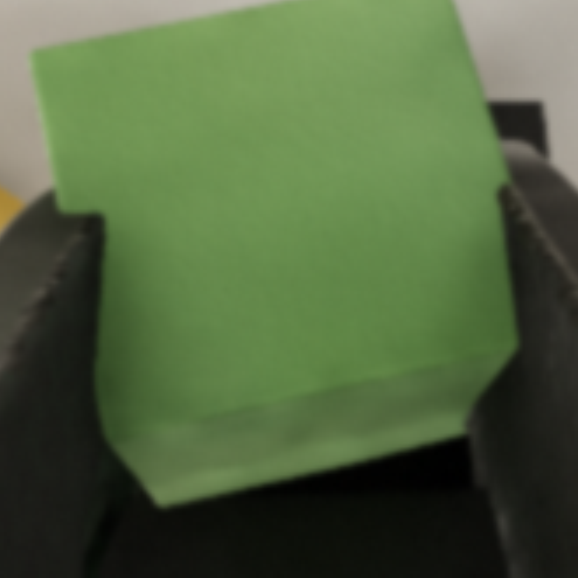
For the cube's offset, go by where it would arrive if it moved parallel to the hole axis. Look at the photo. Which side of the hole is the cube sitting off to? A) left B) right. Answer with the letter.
A
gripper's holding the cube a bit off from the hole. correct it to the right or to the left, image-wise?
to the right
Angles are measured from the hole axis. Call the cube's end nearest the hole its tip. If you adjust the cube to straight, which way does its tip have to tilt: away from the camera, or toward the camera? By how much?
Toward the camera, 5.6 degrees
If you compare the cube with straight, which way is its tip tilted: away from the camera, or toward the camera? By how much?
Away from the camera, 5.6 degrees
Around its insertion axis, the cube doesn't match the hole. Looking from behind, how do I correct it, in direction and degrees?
Clockwise by 12.5°
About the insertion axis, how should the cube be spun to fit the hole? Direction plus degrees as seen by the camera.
CW 12.5°
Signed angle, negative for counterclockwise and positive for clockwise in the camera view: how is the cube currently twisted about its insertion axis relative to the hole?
-12.5°
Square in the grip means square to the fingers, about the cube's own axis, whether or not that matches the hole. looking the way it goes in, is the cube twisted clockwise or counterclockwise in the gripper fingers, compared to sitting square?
counterclockwise
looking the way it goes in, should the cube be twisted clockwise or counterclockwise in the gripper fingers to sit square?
clockwise
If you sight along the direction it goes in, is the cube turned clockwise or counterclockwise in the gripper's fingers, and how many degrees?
Counterclockwise, 12.7 degrees
